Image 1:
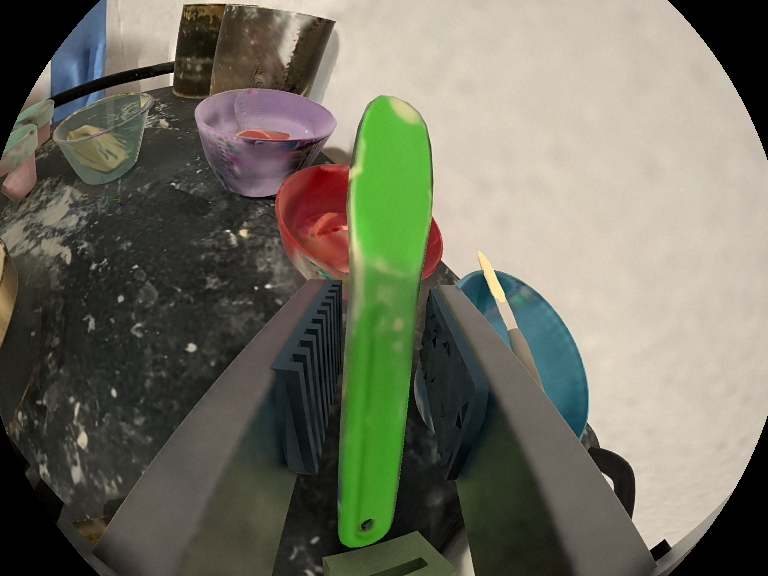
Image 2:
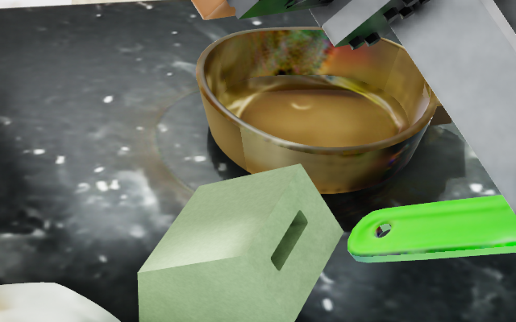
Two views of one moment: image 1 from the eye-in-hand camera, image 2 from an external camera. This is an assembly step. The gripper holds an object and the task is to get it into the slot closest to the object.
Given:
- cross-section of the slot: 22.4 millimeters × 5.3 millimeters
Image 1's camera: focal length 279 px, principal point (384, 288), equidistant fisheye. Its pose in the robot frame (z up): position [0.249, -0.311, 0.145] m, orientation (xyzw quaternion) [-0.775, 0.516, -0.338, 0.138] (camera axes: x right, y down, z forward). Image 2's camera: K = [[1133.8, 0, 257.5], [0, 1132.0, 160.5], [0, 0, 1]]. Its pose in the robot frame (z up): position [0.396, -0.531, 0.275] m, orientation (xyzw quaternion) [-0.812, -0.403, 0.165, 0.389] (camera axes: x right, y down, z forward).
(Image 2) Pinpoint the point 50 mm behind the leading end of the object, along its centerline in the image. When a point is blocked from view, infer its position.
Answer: (506, 223)
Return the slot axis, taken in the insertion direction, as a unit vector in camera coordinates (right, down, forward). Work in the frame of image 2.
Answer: [-0.76, 0.18, 0.62]
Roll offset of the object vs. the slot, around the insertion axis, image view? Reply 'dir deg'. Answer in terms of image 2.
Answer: ccw 5
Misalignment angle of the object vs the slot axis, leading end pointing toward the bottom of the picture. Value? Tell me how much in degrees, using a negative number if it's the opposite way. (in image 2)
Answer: -3
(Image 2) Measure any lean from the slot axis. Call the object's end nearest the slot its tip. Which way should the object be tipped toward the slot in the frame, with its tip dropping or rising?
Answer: dropping
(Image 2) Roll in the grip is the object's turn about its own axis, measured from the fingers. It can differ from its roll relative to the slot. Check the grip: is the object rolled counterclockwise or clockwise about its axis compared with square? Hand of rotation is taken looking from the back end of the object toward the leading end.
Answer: counterclockwise
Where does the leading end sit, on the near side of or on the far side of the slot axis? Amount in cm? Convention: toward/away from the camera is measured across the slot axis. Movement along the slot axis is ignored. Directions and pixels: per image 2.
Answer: far side, 1.34 cm
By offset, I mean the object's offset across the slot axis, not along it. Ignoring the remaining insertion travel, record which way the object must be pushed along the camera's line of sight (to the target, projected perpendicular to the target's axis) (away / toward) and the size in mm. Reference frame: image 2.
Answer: Toward, 13.4 mm
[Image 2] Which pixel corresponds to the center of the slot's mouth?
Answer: (289, 239)
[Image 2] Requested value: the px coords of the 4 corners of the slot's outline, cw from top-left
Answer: (300, 208), (308, 221), (278, 272), (269, 258)
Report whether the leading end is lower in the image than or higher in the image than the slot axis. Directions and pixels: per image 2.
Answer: lower
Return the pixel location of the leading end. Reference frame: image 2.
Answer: (351, 237)
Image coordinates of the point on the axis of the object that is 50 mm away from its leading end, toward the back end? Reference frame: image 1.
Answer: (375, 423)
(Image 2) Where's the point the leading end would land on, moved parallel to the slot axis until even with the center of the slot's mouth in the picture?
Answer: (317, 243)
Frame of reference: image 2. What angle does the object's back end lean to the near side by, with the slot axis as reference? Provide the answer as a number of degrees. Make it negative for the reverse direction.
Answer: 0
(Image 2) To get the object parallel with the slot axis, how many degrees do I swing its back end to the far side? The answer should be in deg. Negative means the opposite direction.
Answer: 0
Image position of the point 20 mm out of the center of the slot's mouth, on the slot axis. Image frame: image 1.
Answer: (406, 541)
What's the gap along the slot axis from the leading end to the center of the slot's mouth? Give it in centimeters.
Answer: 1.26 cm
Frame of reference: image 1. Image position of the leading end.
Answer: (365, 543)
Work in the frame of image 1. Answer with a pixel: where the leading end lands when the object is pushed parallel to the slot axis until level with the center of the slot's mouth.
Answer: (363, 561)
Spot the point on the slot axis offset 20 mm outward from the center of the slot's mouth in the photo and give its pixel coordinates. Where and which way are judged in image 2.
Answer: (345, 230)
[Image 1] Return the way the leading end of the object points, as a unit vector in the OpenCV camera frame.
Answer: [-0.08, 0.99, -0.09]
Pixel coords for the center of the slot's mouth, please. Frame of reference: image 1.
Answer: (399, 571)
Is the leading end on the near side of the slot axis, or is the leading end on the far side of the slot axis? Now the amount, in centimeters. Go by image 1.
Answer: far side, 0.29 cm
